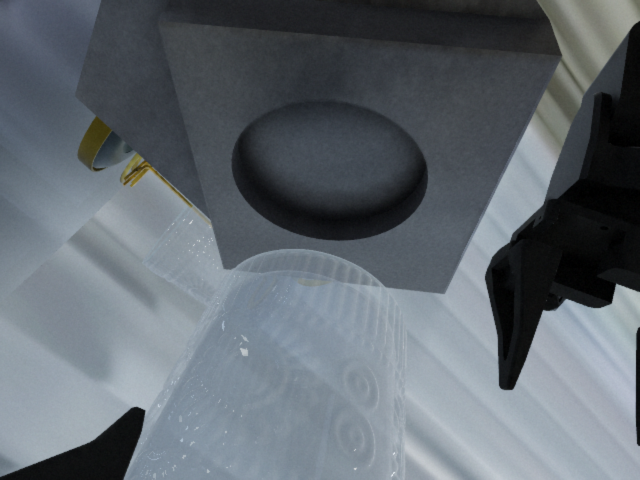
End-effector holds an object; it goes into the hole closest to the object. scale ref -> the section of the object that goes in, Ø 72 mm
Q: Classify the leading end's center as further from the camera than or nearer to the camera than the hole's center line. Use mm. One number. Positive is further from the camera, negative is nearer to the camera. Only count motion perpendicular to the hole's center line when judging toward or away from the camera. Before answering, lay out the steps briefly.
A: Leading end at (312,312), hole at (328,182)
Gap along the axis ≈ 38.5 mm
Pushed straight in, it lands at (323,232)
Its miss has a component of 50.6 px further from the camera
Scale that way ≈ 1.61 px/mm
Offset = 50.6 / 1.61 = 31.4 mm
Answer: 31.4
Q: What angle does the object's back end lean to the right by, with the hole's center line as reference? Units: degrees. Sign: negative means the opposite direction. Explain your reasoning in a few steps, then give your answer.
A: Leading end at (312,312)
50 mm back along its center line: (277,439)
If it were straight, that would be at (291,454)
The difference has a component of 16.1 px to the left
At about 3.26 px/mm, that's 16.1 / 3.26 = 4.9 mm
Its back end leans asin(4.9 / 50) = 6° that way, so its leading end points to the right
Answer: -6
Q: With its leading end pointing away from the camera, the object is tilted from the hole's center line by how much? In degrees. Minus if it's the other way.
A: 12
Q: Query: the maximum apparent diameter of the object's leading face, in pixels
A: 176 px
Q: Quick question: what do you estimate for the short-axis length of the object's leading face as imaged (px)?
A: 113 px
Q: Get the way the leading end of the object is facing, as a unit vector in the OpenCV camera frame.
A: [0.19, -0.64, 0.74]
